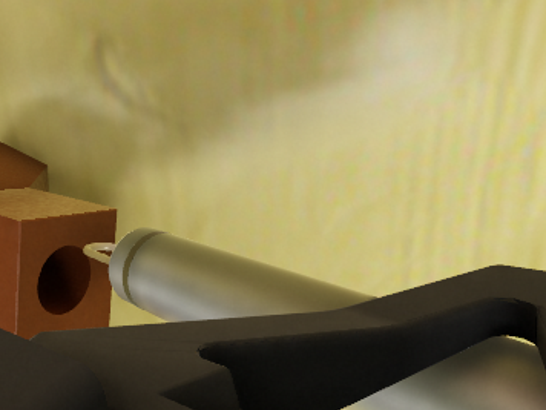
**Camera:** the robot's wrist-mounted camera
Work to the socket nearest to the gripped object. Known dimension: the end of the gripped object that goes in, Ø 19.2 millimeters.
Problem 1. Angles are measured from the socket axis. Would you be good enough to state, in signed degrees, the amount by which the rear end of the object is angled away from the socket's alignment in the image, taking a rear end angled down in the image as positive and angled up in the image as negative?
+3°

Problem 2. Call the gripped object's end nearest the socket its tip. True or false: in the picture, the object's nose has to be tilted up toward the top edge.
False

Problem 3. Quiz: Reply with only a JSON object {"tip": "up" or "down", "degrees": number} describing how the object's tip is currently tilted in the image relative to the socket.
{"tip": "up", "degrees": 3}

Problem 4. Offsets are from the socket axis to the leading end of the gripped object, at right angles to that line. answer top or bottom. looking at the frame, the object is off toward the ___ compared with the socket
top

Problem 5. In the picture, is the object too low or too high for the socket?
It's too high in the picture.

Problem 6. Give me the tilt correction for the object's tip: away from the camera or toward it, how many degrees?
Toward the camera, 12°

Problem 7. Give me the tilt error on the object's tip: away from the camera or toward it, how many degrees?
Away from the camera, 12°
